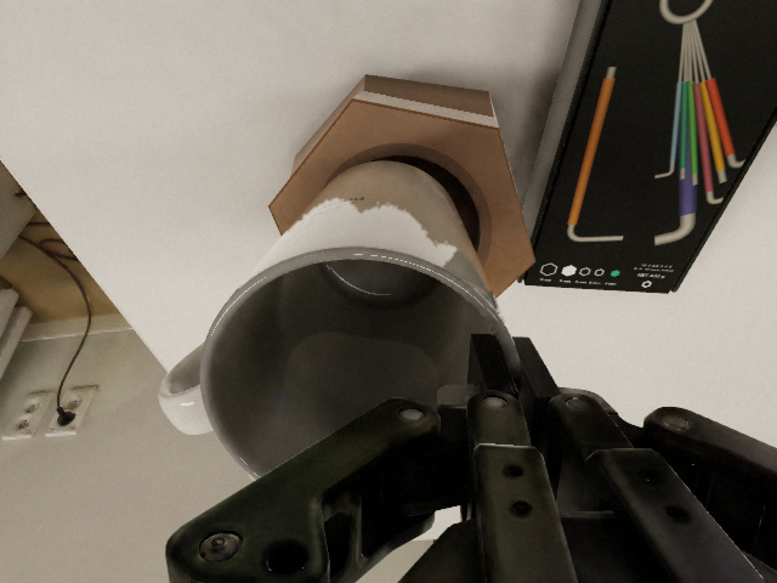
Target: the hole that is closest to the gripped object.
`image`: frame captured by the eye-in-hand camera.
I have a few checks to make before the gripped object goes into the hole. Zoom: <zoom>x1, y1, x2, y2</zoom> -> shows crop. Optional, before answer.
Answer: <zoom>140, 30, 530, 420</zoom>
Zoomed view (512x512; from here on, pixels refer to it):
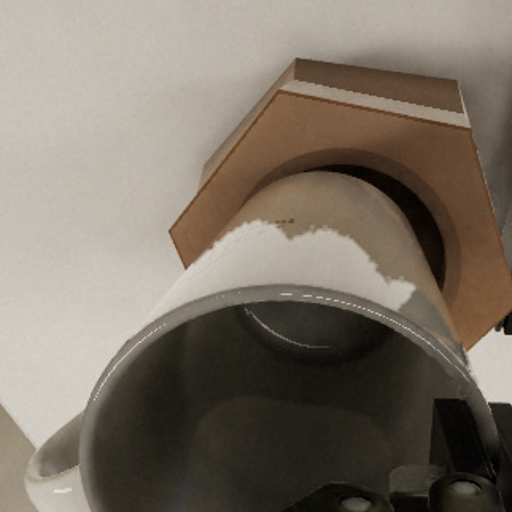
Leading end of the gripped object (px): (321, 270)
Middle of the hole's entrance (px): (342, 267)
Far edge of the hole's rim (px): (314, 355)
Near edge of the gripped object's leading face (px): (350, 175)
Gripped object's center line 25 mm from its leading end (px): (317, 296)
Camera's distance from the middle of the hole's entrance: 27.0 cm
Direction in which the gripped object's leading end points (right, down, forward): [0.05, -0.42, 0.91]
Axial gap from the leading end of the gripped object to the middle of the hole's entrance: 4.9 mm
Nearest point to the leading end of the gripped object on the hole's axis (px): (341, 272)
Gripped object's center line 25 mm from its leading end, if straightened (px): (312, 295)
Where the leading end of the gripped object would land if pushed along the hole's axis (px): (322, 266)

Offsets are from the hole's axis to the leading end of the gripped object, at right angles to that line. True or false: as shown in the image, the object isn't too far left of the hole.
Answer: False

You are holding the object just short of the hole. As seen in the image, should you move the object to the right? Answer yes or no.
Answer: Yes

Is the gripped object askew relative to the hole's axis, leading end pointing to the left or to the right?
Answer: Left

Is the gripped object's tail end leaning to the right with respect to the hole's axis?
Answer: Yes
